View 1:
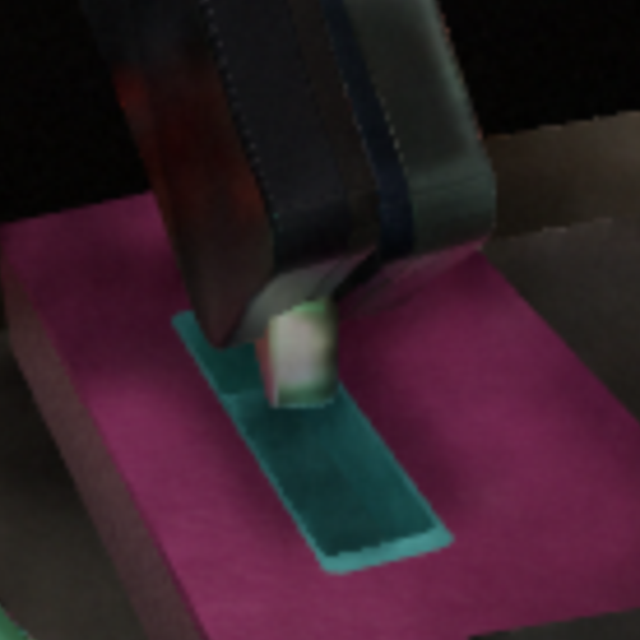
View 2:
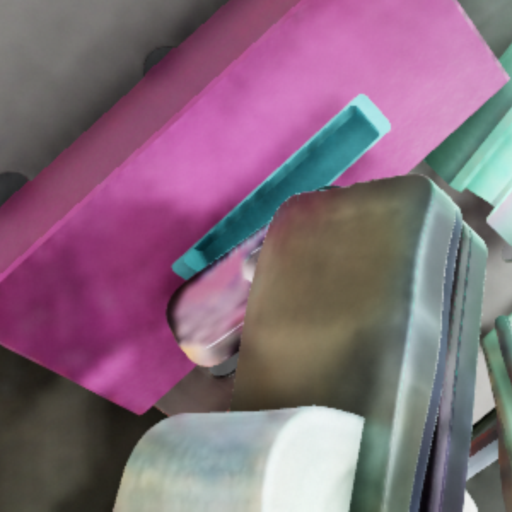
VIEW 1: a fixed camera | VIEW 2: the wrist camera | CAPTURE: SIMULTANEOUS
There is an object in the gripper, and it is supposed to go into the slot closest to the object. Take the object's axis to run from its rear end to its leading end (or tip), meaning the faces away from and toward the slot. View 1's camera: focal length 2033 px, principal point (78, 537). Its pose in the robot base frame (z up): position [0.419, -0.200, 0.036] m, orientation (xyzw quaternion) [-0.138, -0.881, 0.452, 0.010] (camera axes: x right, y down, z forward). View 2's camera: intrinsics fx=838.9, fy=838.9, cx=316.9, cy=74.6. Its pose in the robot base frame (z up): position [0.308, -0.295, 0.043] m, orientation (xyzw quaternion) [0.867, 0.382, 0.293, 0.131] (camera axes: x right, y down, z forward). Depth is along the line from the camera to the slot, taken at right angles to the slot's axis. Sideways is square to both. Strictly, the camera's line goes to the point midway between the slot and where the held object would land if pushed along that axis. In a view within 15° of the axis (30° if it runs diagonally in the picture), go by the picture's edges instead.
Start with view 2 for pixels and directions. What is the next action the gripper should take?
Swing the object's rear end 3° left, pivoting on its leading end. Twist it 12° counterclockwise, as seen from its rear end. Move the object 6.6 mm right. Then slide it straight in.
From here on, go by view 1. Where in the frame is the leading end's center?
(278, 315)
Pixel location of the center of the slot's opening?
(298, 419)
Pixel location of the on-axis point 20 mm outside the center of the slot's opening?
(284, 149)
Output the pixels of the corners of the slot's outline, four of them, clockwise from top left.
(180, 326), (277, 303), (439, 530), (325, 558)
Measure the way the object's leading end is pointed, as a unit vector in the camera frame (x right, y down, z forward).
[0.07, 0.77, 0.63]
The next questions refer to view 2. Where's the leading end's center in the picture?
(253, 245)
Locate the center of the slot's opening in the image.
(283, 195)
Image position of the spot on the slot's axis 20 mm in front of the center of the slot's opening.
(350, 295)
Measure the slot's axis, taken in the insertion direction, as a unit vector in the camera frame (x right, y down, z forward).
[-0.41, -0.45, 0.79]
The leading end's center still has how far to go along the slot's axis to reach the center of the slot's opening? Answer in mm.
4.3 mm
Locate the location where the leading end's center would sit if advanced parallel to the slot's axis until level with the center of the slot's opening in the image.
(242, 225)
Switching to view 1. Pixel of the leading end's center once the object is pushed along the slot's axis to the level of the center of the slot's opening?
(281, 368)
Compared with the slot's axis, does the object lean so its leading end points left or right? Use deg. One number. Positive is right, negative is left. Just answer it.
-2
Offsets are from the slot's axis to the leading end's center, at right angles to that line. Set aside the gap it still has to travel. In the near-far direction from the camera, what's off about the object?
It's too far from the camera.
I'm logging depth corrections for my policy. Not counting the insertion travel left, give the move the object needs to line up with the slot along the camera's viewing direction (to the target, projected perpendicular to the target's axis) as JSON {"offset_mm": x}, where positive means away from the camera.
{"offset_mm": -6.6}
